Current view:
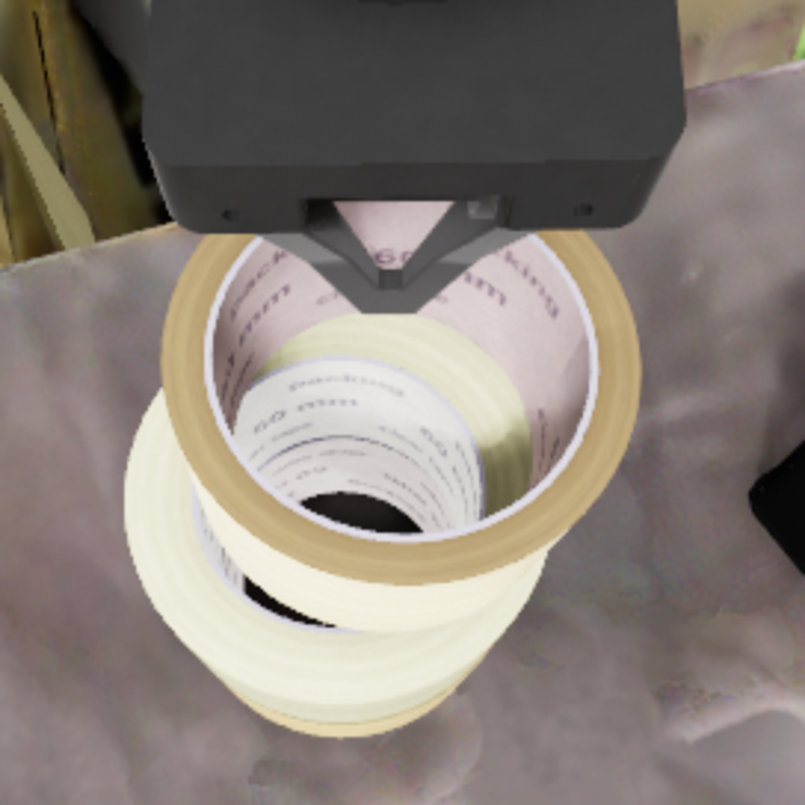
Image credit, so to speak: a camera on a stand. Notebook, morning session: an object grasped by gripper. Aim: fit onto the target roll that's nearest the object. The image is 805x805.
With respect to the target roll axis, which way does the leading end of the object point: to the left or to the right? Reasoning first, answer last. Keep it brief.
Leading end at (383, 445)
30 mm back along its center line: (394, 390)
If it were straight, that would be at (388, 389)
The difference has a component of 5.8 px to the right
At about 4.58 px/mm, that's 5.8 / 4.58 = 1.3 mm
Its tail end leans asin(1.3 / 30) = 2° that way, so its leading end points to the left
So: Left
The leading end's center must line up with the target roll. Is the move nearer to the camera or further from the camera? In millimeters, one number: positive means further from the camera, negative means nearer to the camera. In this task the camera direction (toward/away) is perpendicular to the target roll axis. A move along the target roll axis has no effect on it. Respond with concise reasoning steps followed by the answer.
Leading end at (383, 445), target roll at (338, 488)
Gap along the axis ≈ 7.7 mm
Pushed straight on, it lands at (382, 457)
Its miss has a component of 31.7 px further from the camera
Scale that way ≈ 3.58 px/mm
Offset = 31.7 / 3.58 = 8.9 mm
So: -8.9
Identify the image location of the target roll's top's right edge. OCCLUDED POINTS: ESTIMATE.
(556, 493)
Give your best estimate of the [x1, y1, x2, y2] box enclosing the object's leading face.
[193, 277, 572, 631]
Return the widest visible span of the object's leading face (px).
378 px
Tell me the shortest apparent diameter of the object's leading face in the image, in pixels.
351 px
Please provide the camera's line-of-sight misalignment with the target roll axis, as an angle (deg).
21 deg
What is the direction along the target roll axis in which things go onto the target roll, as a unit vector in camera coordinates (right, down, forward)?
[0.03, 0.24, 0.97]
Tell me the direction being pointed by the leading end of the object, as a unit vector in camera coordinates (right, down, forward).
[-0.01, 0.23, 0.97]
